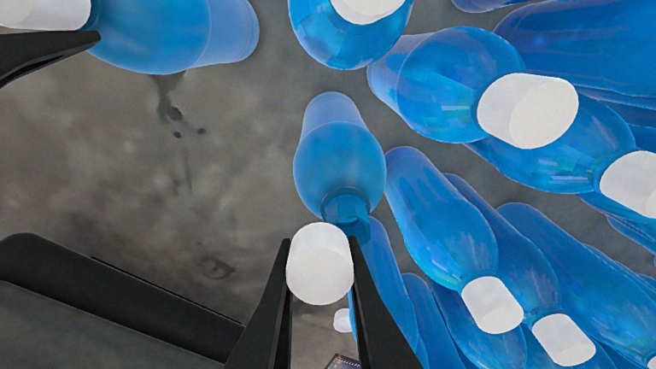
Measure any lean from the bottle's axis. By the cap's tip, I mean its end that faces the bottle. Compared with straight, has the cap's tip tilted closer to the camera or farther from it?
Farther from the camera.
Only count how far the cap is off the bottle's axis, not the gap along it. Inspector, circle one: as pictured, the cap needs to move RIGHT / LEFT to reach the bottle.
Right
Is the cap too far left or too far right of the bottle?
left
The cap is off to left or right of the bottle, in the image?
Left
